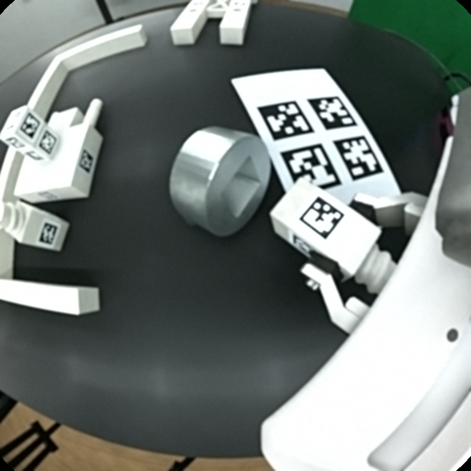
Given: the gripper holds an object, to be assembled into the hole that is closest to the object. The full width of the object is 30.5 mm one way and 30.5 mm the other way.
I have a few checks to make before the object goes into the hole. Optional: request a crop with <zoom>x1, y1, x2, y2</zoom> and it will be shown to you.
<zoom>170, 80, 430, 340</zoom>
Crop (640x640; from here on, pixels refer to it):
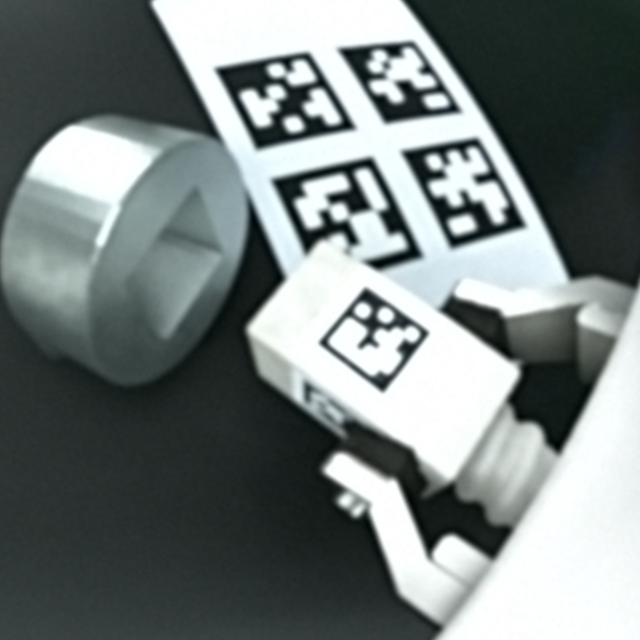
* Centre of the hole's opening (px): [179, 267]
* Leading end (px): [289, 309]
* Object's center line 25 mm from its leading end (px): [368, 364]
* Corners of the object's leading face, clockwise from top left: [322, 237], [322, 295], [258, 373], [245, 328]
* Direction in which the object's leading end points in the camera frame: [-0.71, -0.57, 0.41]
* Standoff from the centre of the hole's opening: 29.8 mm
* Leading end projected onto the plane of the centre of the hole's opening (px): [195, 269]
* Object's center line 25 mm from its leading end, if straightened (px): [376, 350]
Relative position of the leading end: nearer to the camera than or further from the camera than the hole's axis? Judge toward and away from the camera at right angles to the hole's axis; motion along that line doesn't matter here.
Further
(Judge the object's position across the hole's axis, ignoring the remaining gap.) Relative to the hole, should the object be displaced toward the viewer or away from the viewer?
Toward the viewer
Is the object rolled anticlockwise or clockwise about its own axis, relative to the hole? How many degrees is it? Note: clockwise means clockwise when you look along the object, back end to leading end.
Anticlockwise, 1°
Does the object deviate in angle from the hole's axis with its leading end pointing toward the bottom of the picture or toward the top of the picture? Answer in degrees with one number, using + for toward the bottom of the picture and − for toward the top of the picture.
-9
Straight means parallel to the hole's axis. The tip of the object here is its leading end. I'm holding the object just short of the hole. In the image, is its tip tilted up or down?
Up
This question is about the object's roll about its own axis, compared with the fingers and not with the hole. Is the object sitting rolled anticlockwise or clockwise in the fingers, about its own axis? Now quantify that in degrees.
0°
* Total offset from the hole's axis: 8.5 mm
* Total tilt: 9°
